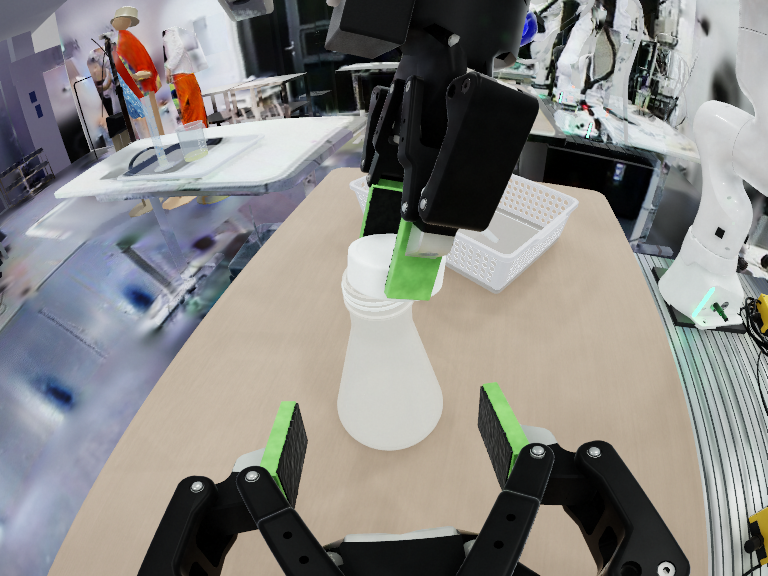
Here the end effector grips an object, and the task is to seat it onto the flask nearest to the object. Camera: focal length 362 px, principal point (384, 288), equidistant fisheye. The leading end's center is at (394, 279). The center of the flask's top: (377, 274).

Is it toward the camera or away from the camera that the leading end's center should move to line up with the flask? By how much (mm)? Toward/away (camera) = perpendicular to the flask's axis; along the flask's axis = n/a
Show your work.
Leading end at (394, 279), flask at (377, 274)
Gap along the axis ≈ 12.3 mm
Pushed straight on, it lands at (395, 295)
Its miss has a component of 21.8 px toward the camera
Scale that way ≈ 1.05 px/mm
Offset = 21.8 / 1.05 = 20.8 mm
Final answer: away, 20.8 mm
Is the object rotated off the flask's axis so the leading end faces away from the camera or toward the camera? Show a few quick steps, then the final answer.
If it were straight, the object would be seen about 50° from end-on
It's seen about 64° from end-on
Its tail end leans 64 - 50 = 14° away from the camera, so its leading end points toward the camera
Final answer: toward
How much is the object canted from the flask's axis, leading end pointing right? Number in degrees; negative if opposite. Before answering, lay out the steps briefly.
Leading end at (394, 279)
10 mm back along its center line: (396, 263)
If it were straight, that would be at (394, 265)
The difference has a component of 2.4 px right
At about 1.79 px/mm, that's 2.4 / 1.79 = 1.3 mm
Its tail end leans asin(1.3 / 10) = 7° that way, so its leading end points left
Final answer: -7
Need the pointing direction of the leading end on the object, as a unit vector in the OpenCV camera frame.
[-0.06, 0.88, 0.47]
